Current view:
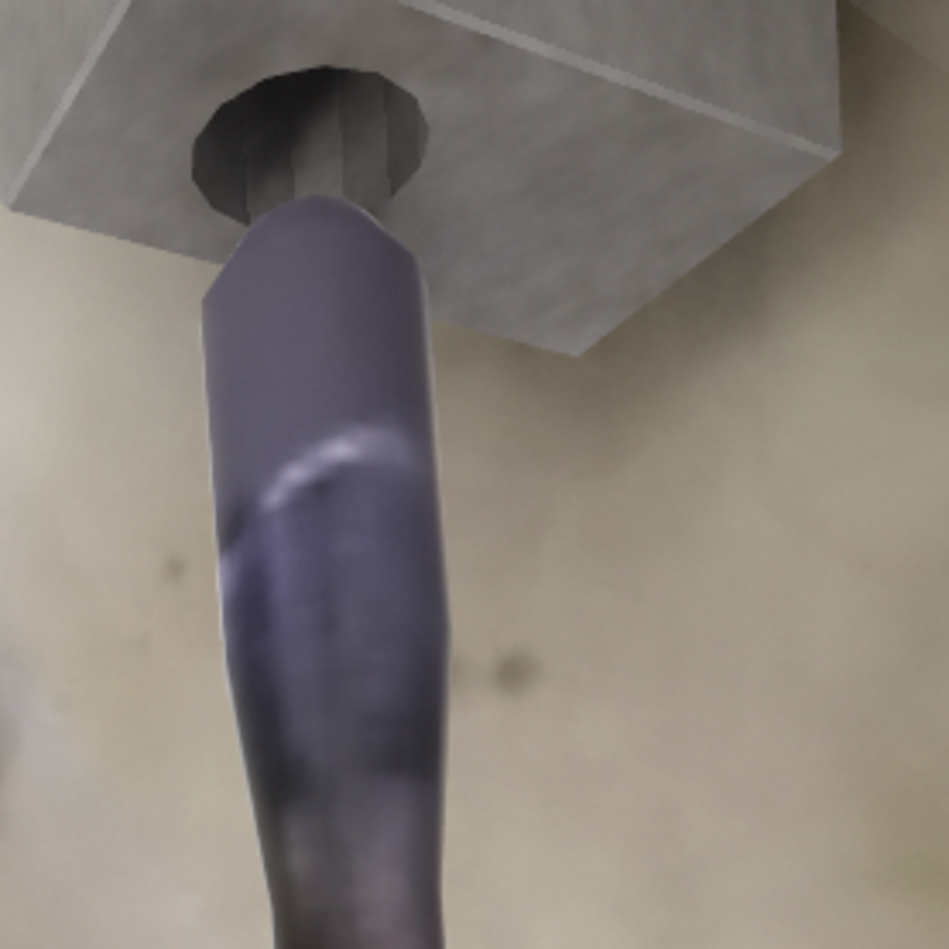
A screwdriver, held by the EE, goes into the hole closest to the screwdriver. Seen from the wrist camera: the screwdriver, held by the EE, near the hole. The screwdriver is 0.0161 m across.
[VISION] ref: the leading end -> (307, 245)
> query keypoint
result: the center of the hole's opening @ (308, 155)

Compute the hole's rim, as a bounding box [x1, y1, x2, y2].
[192, 67, 426, 230]

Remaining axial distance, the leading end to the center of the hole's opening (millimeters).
6.2 mm

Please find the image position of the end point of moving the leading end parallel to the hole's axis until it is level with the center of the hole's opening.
(302, 153)

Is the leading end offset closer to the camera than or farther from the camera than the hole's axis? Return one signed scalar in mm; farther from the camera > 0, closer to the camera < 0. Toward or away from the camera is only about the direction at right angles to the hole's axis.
-0.3

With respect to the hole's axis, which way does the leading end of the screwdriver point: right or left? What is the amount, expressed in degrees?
left, 1°

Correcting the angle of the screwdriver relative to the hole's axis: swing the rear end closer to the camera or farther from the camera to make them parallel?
farther

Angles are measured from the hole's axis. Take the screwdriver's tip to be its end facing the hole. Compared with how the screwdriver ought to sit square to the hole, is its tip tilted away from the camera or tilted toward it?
Away from the camera

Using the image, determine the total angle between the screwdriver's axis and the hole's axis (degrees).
4°
